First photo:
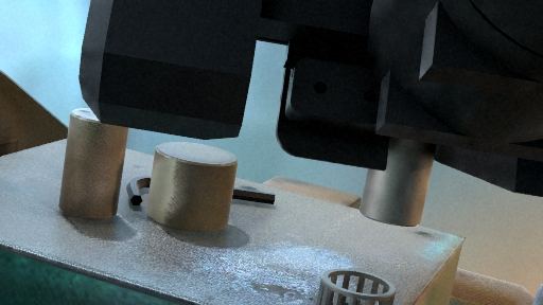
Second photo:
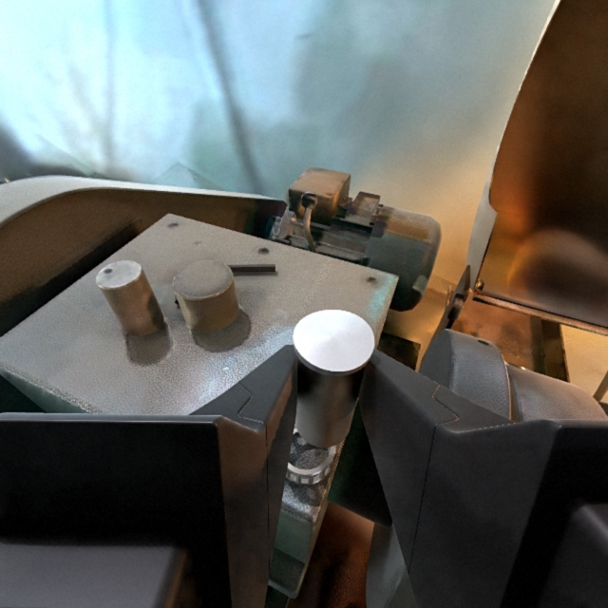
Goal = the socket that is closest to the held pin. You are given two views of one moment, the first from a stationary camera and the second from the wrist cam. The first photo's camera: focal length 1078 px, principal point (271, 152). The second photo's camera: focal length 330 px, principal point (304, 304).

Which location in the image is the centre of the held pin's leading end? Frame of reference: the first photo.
(389, 218)
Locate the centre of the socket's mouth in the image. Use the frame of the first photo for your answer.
(358, 282)
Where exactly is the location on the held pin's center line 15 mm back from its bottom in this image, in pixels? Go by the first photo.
(398, 172)
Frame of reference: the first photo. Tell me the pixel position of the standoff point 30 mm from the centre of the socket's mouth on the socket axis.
(376, 194)
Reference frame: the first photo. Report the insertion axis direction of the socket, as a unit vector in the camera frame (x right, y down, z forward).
[-0.17, 0.96, 0.22]
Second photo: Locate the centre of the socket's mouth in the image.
(305, 443)
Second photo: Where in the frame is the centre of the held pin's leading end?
(322, 420)
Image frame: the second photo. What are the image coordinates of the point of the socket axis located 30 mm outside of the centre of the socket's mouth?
(307, 410)
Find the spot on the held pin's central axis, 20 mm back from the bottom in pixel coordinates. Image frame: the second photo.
(326, 390)
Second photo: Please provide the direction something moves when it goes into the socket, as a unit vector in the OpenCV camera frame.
[-0.02, 0.69, 0.72]
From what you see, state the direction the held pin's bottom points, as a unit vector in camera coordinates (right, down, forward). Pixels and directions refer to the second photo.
[-0.02, 0.73, 0.68]
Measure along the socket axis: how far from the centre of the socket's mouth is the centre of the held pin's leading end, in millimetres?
23 mm
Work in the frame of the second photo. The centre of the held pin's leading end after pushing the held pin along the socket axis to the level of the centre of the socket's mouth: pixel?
(319, 445)
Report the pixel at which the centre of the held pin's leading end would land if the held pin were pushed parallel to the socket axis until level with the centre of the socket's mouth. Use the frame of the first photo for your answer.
(375, 285)
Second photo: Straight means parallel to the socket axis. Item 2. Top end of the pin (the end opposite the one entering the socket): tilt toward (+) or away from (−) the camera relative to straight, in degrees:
-3°
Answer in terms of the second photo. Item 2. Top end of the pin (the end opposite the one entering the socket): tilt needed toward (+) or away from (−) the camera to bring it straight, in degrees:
3°
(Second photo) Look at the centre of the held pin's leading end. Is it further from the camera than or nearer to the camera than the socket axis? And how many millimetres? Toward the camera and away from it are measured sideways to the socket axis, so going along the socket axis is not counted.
0 mm
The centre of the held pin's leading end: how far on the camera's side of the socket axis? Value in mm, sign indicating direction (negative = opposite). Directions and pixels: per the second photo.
0
